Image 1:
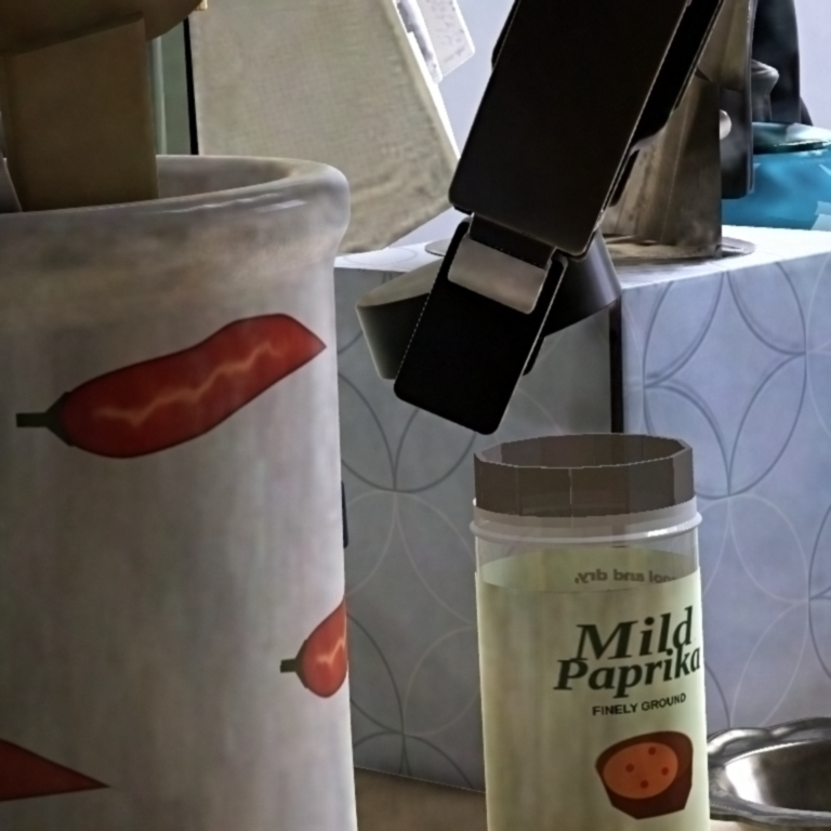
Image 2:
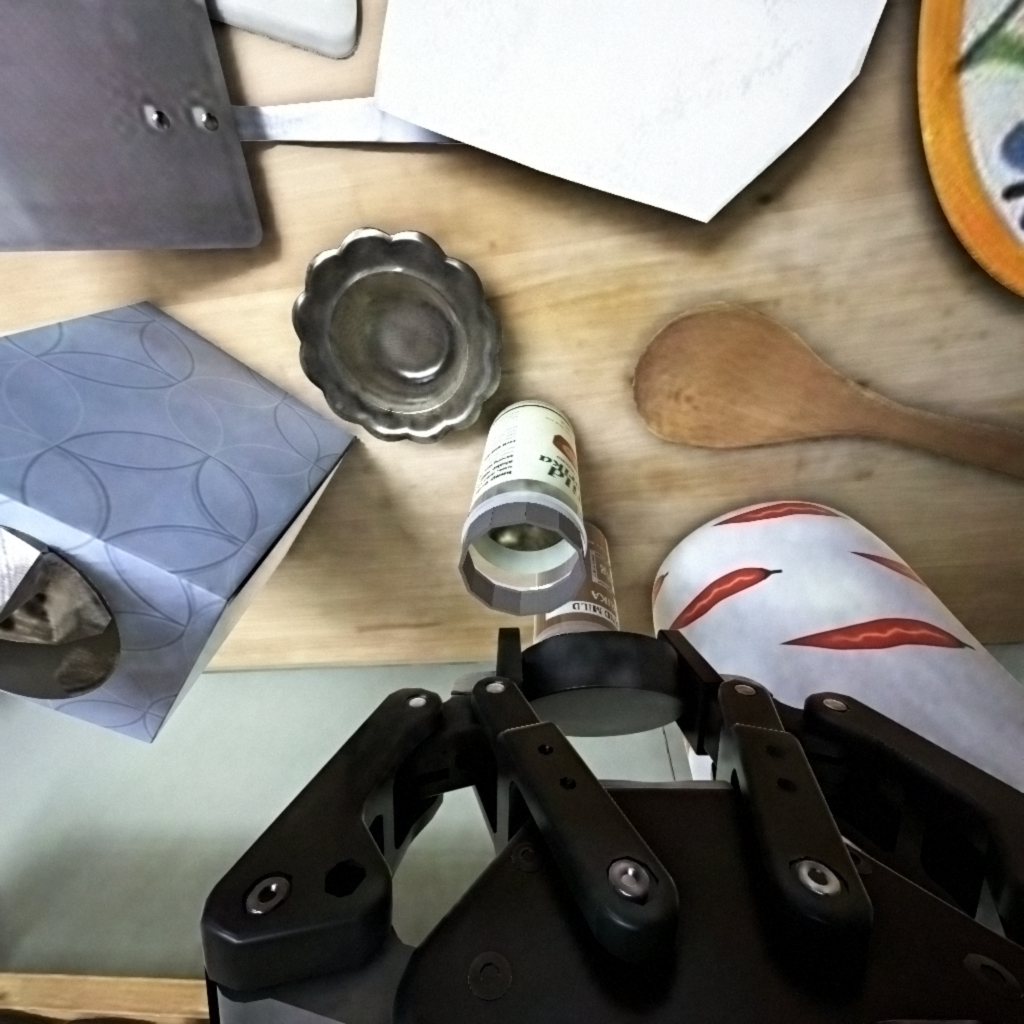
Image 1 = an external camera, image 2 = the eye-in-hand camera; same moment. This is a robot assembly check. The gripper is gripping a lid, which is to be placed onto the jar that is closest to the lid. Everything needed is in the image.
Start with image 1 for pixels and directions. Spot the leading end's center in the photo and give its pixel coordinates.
(500, 333)
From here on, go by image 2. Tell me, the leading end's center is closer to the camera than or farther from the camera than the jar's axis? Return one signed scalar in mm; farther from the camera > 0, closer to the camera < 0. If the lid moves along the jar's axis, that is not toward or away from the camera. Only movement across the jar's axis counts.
15.0
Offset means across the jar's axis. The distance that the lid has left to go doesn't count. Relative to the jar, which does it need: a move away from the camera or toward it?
toward
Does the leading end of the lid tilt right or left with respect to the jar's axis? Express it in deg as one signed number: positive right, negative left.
-2
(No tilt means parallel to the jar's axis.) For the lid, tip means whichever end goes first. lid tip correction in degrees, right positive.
2
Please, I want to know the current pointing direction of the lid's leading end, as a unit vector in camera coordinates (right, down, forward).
[0.00, -0.78, 0.63]
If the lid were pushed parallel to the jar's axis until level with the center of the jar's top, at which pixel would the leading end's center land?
(587, 601)
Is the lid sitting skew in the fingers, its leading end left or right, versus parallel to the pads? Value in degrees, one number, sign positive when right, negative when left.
0
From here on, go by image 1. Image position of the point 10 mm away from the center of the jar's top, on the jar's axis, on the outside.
(580, 402)
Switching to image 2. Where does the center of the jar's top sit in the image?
(522, 571)
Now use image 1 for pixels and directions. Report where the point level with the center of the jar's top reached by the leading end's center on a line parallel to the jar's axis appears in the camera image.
(506, 471)
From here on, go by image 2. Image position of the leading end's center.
(593, 665)
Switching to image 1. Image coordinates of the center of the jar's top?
(582, 450)
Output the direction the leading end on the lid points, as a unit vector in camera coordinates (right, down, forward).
[0.33, 0.93, 0.16]
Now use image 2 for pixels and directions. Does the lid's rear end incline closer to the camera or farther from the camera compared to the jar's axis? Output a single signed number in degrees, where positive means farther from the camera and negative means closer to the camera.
17
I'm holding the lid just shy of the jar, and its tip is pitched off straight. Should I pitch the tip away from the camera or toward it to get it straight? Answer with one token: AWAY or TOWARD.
AWAY
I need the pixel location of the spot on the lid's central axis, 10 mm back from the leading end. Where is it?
(597, 697)
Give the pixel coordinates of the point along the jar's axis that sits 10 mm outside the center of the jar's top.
(520, 591)
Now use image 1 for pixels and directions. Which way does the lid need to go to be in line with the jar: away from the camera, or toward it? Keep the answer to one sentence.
It needs to go away from the camera.
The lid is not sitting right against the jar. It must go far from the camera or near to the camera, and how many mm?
Far from the camera, by 22.8 mm.
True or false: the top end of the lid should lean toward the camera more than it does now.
False
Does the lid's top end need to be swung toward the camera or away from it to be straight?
The top end needs to be swung away from the camera.
